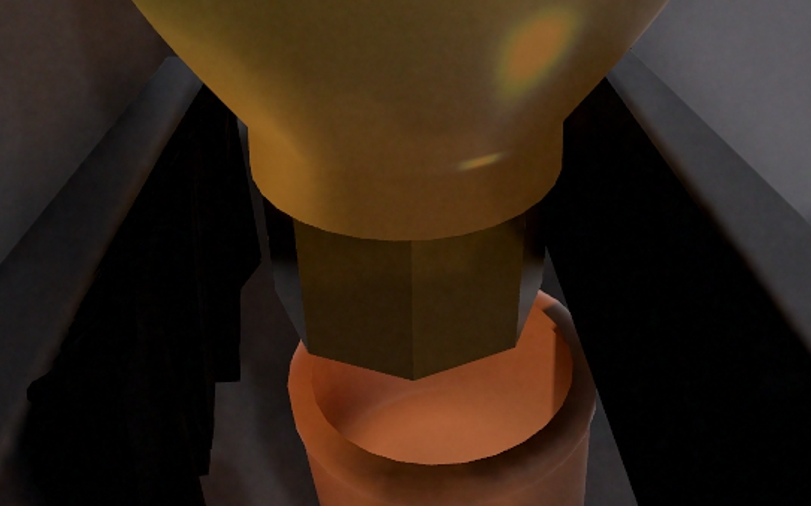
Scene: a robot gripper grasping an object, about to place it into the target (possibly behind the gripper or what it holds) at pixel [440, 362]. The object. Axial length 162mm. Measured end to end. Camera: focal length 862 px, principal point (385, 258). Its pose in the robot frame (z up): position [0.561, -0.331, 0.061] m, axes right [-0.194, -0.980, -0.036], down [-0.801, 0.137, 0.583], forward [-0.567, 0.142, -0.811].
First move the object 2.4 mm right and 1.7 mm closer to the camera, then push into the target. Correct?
Not yet. Swing the object's tail end 4° left, pivoting on its leading end. Then make that move, and slide it straight in.
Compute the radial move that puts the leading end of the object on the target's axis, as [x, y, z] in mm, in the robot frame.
[-0.3, -2.5, 1.5]
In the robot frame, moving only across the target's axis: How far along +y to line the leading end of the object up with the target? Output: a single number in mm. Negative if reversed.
-2.5
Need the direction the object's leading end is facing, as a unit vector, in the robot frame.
[-0.99, 0.17, -0.03]
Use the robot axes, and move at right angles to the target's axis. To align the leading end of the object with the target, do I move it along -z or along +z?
+z
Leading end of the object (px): (408, 287)
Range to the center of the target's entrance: 8.8 cm
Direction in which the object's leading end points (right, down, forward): [0.03, 0.80, 0.61]
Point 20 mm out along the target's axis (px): (426, 195)
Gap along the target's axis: 8.7 mm
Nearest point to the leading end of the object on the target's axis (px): (434, 295)
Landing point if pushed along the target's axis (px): (415, 353)
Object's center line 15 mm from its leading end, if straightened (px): (393, 151)
